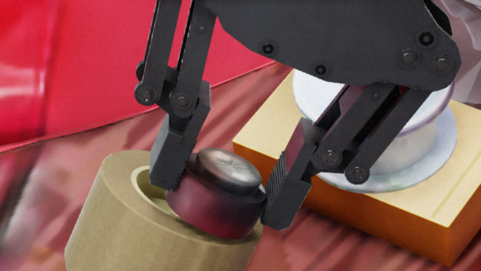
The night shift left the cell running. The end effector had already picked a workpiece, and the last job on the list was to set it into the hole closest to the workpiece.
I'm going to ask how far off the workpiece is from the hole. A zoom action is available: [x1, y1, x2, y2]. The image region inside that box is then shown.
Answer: [50, 41, 280, 271]
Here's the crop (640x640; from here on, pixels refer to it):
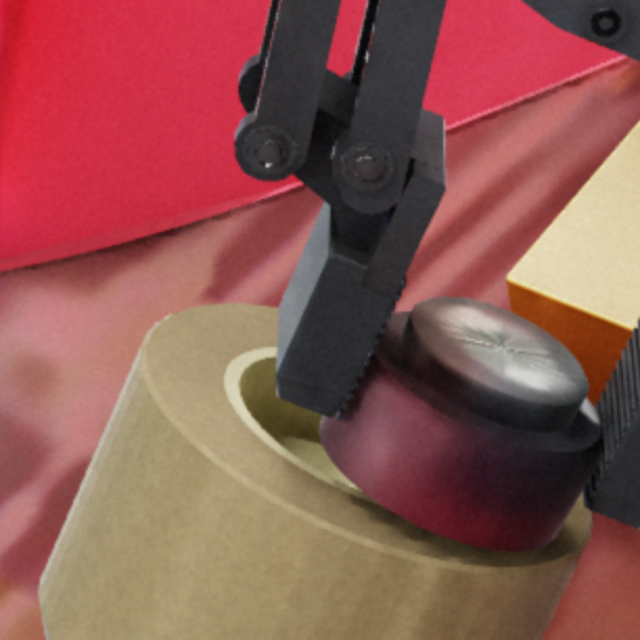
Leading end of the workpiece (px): [439, 477]
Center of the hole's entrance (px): [370, 431]
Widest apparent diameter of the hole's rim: 281 px
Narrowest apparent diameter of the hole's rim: 112 px
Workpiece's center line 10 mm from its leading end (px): [475, 400]
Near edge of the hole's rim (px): [345, 484]
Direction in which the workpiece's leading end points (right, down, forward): [-0.41, 0.84, 0.36]
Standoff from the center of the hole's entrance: 1.9 mm
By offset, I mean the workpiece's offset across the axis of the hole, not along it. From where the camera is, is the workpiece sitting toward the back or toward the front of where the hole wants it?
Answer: front
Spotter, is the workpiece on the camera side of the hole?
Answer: Yes
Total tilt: 1°
